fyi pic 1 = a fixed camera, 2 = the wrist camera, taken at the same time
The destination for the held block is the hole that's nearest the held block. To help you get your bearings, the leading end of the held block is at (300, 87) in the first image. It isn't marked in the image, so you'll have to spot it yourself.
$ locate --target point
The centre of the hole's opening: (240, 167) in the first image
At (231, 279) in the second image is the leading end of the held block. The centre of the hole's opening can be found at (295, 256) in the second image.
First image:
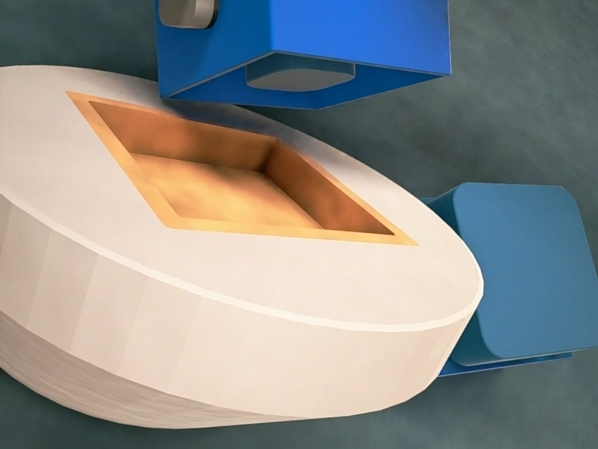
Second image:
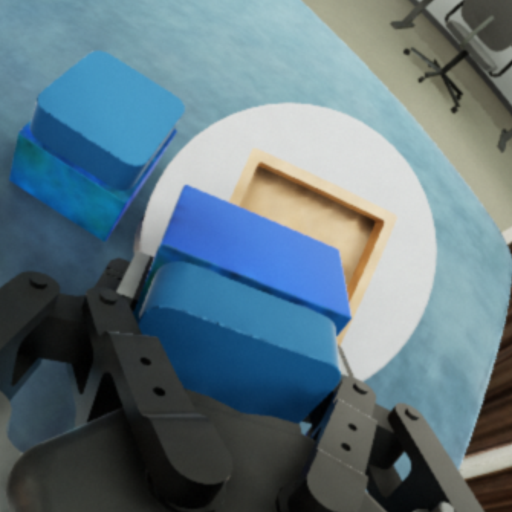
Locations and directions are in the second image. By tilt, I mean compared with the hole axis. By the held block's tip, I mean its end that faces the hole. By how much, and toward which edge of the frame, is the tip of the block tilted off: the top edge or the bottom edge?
31° toward the top edge
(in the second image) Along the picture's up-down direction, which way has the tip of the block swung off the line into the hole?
Upward
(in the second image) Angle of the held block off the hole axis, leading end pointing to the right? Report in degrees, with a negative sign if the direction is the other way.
6
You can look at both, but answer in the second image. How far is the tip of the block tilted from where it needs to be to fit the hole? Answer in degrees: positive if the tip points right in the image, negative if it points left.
+6°
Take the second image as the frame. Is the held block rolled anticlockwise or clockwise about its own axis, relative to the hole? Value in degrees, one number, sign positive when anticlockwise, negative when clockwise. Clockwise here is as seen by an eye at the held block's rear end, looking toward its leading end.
-1
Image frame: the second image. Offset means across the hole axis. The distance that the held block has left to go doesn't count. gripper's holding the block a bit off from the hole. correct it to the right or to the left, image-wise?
to the right
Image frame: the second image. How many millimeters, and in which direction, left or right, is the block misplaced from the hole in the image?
28.6 mm, left
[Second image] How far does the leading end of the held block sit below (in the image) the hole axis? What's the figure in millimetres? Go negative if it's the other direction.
7.1
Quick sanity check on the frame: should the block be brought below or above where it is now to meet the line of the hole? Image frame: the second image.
Above
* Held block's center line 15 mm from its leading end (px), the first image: (298, 36)
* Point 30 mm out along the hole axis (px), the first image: (280, 57)
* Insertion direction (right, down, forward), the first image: [-0.36, 0.86, 0.35]
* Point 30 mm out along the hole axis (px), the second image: (307, 262)
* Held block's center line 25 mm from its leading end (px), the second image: (225, 323)
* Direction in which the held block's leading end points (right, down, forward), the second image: [0.06, -0.57, 0.82]
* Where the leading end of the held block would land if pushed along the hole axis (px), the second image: (230, 273)
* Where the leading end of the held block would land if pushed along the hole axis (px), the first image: (276, 150)
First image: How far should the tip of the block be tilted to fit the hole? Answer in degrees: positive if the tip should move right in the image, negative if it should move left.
-24°
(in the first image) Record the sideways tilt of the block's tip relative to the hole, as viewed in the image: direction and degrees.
Right, 24°
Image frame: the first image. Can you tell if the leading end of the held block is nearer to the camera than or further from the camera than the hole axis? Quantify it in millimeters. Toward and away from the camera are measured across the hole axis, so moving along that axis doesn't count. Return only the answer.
28.4 mm further
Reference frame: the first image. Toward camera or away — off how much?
28.4 mm away from the camera.
